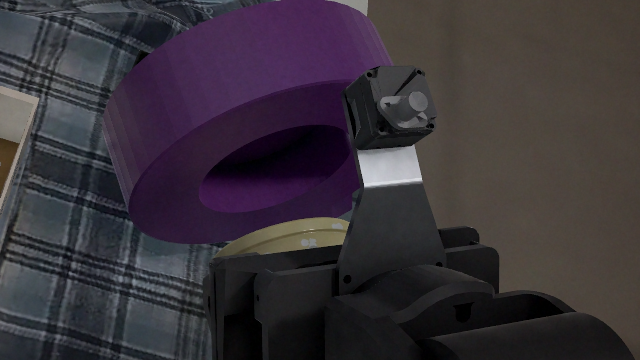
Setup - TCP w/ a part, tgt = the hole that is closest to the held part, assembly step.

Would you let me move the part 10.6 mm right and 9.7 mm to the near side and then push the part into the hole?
Not yet. Tilt the part's tail end 6 deg right and 3 deg to the near side, pivoting on its leading end. Then make that move, and slide it straight in.
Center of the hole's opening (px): [276, 170]
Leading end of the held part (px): [282, 246]
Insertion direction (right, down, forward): [-0.36, -0.85, 0.40]
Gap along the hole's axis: 33.8 mm
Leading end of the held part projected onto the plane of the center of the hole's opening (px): [259, 186]
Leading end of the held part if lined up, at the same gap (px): [301, 231]
